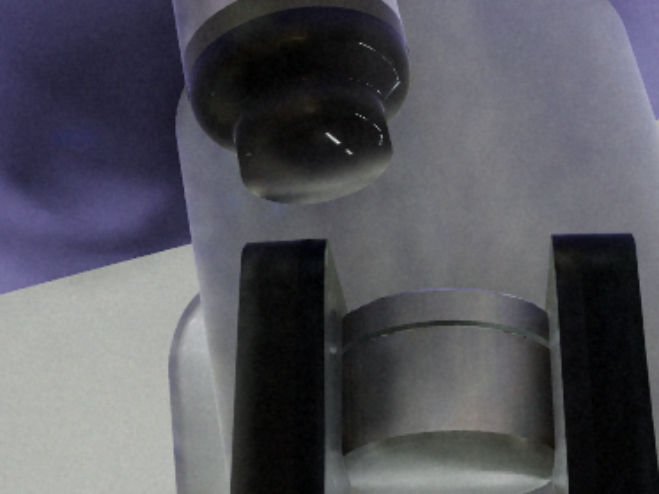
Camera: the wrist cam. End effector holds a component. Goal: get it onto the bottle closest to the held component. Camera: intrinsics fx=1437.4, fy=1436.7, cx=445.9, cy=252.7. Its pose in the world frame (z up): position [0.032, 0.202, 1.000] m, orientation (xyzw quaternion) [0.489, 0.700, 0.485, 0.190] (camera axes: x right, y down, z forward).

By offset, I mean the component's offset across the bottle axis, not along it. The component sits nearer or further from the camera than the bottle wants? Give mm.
Nearer, 4 mm.

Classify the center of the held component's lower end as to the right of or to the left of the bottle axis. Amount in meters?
Right, 0.009 m

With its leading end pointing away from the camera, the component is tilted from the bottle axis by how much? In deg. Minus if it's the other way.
0

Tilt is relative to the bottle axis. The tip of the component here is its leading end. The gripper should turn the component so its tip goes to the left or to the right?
So the tip goes to the left.

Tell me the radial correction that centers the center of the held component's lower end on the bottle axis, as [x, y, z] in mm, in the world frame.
[8.1, -5.3, 0.0]

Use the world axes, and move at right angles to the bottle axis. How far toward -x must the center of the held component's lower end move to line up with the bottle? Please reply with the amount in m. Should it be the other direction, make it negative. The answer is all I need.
-0.008

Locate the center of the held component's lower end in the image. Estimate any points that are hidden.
[444, 335]

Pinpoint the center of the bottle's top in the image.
[317, 163]

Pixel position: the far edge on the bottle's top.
[327, 201]

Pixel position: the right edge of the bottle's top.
[393, 147]

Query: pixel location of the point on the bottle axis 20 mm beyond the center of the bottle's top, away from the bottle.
[351, 334]

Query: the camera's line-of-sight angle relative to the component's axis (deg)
66°

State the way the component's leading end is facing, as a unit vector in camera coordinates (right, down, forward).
[-0.03, -0.89, 0.46]

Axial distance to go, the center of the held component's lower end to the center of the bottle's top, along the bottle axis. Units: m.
0.024 m

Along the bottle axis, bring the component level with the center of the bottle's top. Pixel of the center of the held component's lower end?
[395, 124]

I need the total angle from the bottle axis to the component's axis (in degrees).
10°
